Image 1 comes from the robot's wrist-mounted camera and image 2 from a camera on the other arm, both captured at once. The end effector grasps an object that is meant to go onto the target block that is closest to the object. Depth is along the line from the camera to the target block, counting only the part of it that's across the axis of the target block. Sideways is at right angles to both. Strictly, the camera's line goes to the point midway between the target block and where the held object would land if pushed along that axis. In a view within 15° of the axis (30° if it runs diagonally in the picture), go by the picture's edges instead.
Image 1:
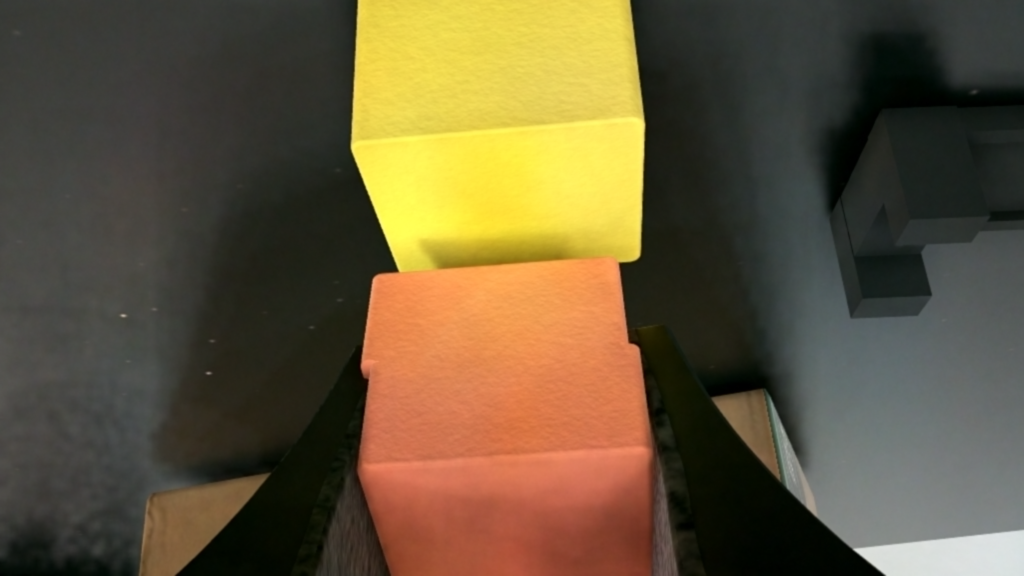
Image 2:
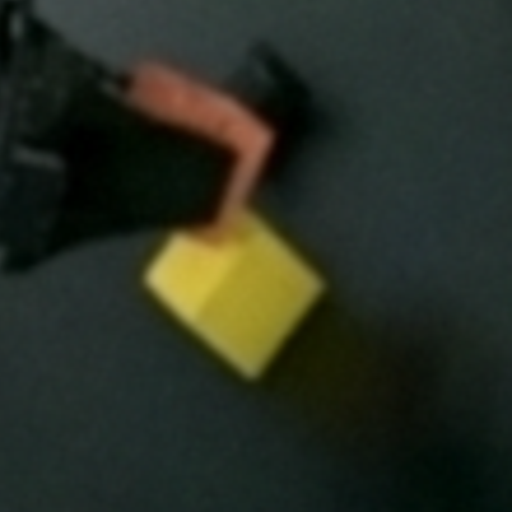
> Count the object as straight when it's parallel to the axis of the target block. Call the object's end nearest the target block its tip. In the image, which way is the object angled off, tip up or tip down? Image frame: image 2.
Tip up

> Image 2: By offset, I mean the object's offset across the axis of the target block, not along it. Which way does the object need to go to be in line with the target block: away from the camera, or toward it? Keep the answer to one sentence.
It needs to go away from the camera.

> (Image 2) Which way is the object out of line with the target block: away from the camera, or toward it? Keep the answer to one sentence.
It is out of line toward the camera.

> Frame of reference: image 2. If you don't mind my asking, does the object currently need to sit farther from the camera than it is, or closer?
farther

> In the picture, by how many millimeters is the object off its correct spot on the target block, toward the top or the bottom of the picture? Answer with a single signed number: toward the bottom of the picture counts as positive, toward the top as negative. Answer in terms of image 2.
-20.0 mm
